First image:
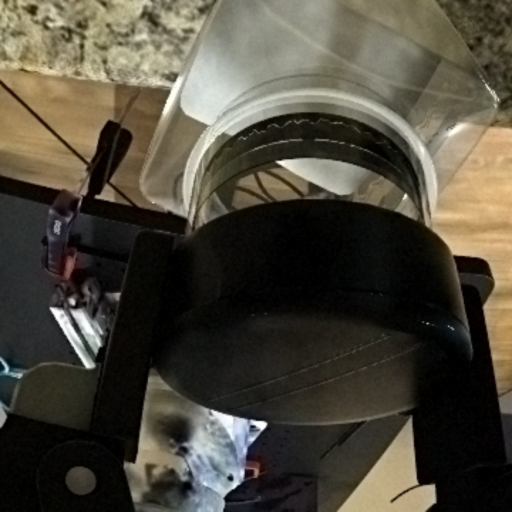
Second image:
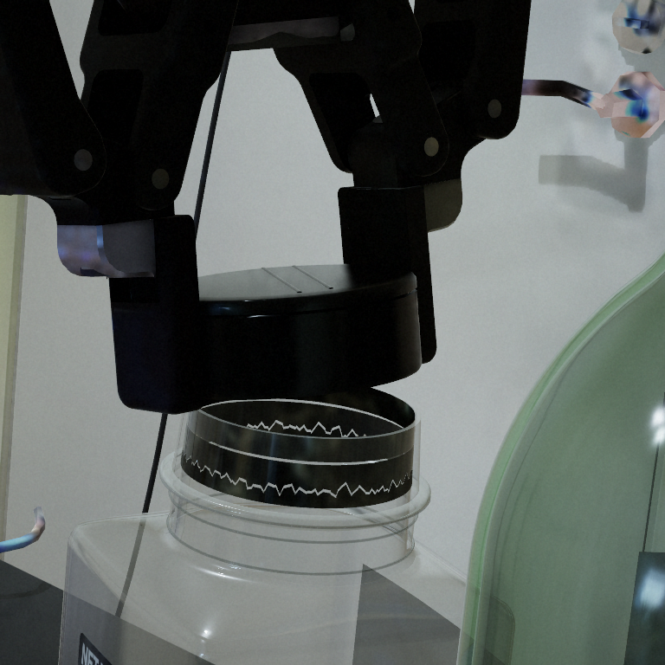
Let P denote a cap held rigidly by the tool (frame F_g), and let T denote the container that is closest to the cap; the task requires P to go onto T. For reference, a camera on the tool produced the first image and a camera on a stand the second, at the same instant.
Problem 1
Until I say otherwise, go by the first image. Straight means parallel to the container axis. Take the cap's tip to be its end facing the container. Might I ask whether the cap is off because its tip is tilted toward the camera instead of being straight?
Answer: Yes
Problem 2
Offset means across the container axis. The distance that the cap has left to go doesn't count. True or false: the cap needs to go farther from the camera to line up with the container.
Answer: False
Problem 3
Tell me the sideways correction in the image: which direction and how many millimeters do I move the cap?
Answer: Left, 0.6 mm
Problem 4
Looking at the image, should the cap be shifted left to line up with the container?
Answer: Yes
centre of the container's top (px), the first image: [309, 255]
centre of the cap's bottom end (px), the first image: [311, 289]
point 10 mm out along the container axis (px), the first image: [308, 294]
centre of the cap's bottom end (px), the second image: [288, 375]
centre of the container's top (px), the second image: [303, 403]
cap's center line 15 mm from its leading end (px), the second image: [282, 302]
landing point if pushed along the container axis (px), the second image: [285, 400]
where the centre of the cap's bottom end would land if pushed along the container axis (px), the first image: [312, 269]
